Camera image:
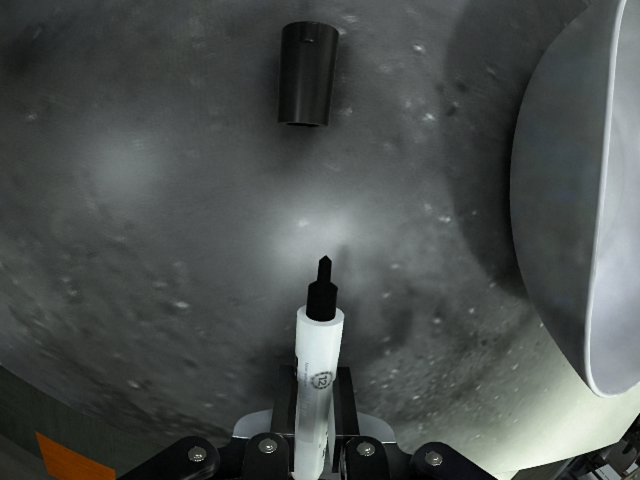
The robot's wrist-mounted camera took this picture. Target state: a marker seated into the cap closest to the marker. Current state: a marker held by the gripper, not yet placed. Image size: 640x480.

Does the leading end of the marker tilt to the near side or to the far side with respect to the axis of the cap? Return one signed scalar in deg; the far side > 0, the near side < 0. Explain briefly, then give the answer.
Leading end at [326, 254]
50 mm back along its center line: [314, 379]
If it were straight, that would be at [315, 380]
The difference has a component of 0.8 px to the far side
At about 1.67 px/mm, that's 0.8 / 1.67 = 0.5 mm
Its rear end leans asin(0.5 / 50) = 1° that way, so its leading end points to the near side
=> -1

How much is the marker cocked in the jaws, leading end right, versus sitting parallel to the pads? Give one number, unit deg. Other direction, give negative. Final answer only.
1

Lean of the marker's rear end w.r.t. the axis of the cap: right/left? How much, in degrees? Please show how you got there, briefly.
Leading end at [326, 254]
50 mm back along its center line: [314, 379]
If it were straight, that would be at [315, 380]
The difference has a component of 0.8 px left
At about 2.66 px/mm, that's 0.8 / 2.66 = 0.3 mm
Its rear end leans asin(0.3 / 50) = 0° that way
=> 0 deg

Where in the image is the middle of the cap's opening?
[302, 124]

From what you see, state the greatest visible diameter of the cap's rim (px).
34 px

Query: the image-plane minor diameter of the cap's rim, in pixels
3 px

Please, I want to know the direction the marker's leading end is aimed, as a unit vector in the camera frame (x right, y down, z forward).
[0.08, -0.96, -0.27]

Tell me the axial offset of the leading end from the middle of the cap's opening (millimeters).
39.5 mm

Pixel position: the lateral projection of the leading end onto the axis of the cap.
[295, 246]

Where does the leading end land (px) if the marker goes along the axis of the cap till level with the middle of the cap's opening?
[336, 125]
